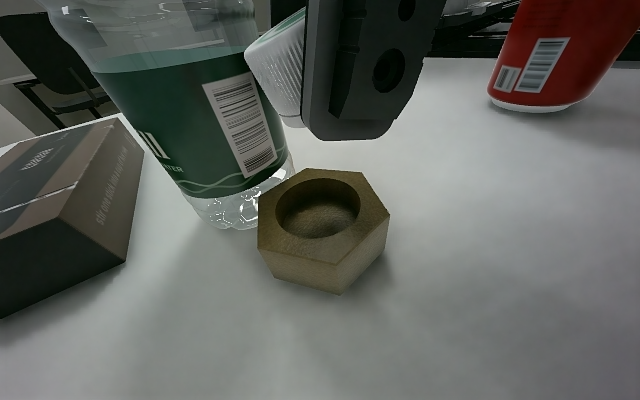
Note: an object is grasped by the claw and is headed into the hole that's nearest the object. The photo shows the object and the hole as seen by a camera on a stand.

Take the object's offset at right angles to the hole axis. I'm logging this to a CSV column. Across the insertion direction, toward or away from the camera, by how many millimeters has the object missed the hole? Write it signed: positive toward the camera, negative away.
-6
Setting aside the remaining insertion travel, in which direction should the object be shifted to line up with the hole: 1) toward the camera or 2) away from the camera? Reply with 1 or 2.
1
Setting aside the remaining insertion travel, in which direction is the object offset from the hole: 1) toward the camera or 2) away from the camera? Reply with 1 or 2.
2
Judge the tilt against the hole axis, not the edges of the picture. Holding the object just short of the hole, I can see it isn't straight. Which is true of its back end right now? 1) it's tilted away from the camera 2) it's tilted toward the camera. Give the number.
2
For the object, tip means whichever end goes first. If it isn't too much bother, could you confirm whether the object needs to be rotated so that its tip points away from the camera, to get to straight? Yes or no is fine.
No
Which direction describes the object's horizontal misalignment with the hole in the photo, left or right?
Right
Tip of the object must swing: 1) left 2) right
1
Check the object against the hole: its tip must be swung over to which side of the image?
Left
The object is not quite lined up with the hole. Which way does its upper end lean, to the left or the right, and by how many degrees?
To the left, 17.4°
